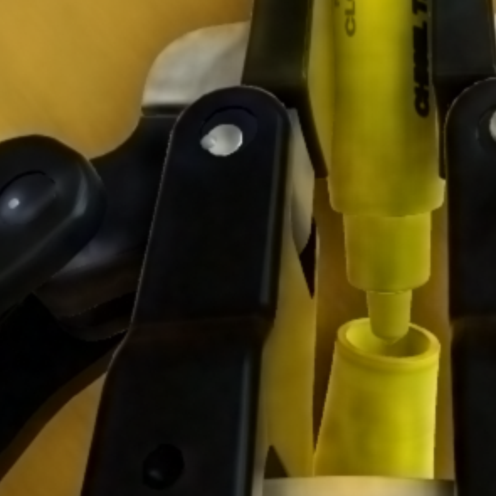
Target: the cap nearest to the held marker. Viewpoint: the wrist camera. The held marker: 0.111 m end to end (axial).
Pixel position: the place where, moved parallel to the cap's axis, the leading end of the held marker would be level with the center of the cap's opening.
(387, 364)
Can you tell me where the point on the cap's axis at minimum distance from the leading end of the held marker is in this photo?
(390, 321)
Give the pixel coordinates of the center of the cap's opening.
(388, 338)
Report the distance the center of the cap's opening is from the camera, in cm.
14.2 cm
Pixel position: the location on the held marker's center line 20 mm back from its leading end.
(387, 197)
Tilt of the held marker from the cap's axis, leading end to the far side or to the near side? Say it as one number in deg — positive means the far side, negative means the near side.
-1.4
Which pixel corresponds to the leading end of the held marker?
(390, 345)
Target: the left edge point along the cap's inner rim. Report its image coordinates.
(346, 332)
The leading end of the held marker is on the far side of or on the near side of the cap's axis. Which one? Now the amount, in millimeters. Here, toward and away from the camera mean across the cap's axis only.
8.5 mm to the near side
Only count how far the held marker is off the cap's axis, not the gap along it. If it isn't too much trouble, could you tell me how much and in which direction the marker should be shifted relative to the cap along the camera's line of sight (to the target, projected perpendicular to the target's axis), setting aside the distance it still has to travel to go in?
8.5 mm away from the camera
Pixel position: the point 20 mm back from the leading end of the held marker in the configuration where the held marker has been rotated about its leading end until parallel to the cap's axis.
(407, 199)
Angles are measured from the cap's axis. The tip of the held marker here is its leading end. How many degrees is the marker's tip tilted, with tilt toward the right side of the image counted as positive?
8.2°
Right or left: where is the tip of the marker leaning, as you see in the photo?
right
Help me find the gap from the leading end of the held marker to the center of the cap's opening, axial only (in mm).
2.5
